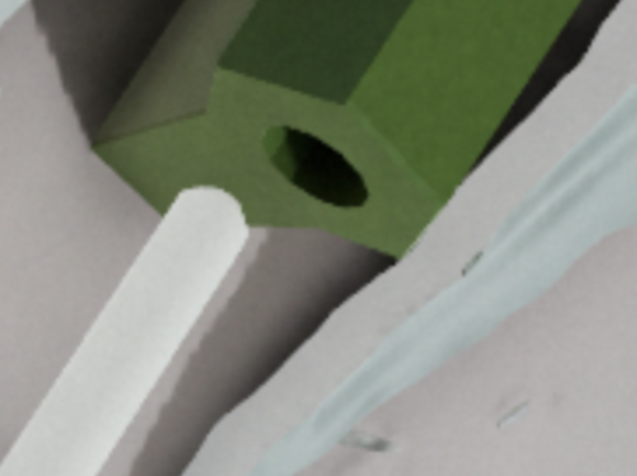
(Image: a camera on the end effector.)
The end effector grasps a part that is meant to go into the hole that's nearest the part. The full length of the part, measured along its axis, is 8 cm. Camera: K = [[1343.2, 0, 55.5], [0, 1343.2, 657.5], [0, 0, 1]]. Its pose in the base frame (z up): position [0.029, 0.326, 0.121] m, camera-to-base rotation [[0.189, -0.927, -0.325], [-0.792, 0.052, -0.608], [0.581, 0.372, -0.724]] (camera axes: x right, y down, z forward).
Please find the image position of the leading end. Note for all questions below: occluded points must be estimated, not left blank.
[222, 204]
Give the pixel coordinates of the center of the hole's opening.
[314, 168]
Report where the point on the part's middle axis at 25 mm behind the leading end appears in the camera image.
[68, 439]
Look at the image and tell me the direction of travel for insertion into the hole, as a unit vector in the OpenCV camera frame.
[0.55, -0.84, 0.01]
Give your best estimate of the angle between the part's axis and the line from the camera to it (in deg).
61°
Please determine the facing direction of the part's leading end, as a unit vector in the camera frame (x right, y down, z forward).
[0.53, -0.83, 0.18]
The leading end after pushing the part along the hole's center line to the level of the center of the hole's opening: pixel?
[267, 134]
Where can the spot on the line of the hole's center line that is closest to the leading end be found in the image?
[268, 237]
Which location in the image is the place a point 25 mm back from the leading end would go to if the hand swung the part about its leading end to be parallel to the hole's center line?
[61, 448]
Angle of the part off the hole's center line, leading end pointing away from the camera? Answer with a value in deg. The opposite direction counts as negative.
10
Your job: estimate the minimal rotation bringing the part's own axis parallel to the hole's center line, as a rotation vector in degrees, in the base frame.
[-4, -7, 6]
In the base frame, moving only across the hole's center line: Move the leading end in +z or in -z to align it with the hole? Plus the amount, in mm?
+z, 3 mm
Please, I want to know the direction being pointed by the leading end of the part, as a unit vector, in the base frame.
[0.81, -0.57, -0.13]
